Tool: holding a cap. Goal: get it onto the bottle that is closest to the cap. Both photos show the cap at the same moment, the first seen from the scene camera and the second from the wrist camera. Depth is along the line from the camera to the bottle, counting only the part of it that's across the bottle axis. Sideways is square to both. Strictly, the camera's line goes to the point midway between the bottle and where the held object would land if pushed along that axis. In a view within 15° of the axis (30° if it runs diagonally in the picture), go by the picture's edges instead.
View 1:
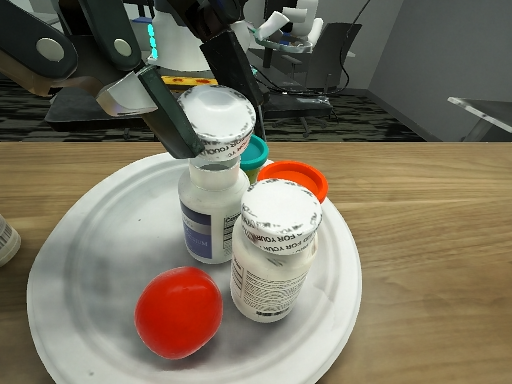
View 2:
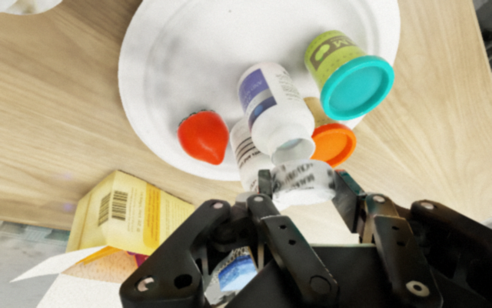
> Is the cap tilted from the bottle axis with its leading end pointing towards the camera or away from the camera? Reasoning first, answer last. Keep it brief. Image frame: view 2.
Leading end at (300, 170)
10 mm back along its center line: (301, 185)
If it were straight, that would be at (306, 183)
The difference has a component of 1.6 px away from the camera
At about 0.85 px/mm, that's 1.6 / 0.85 = 1.9 mm
Its back end leans asin(1.9 / 10) = 11° that way, so its leading end points towards the camera
=> Towards
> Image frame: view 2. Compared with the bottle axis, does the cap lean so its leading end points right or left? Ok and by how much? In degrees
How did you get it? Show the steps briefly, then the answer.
Leading end at (300, 170)
10 mm back along its center line: (301, 185)
If it were straight, that would be at (306, 183)
The difference has a component of 4.9 px left
At about 1.65 px/mm, that's 4.9 / 1.65 = 3.0 mm
Its back end leans asin(3.0 / 10) = 17° that way, so its leading end points right
=> Right, 17°
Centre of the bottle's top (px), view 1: (214, 156)
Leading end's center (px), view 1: (214, 134)
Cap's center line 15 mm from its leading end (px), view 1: (216, 113)
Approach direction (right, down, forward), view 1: [-0.11, 0.74, 0.66]
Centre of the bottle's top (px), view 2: (293, 153)
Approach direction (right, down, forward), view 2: [-0.21, -0.73, 0.65]
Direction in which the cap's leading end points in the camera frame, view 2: [0.00, -0.91, 0.42]
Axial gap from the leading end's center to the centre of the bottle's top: 14.2 mm
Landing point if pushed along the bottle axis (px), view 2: (293, 153)
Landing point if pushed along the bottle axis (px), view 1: (214, 156)
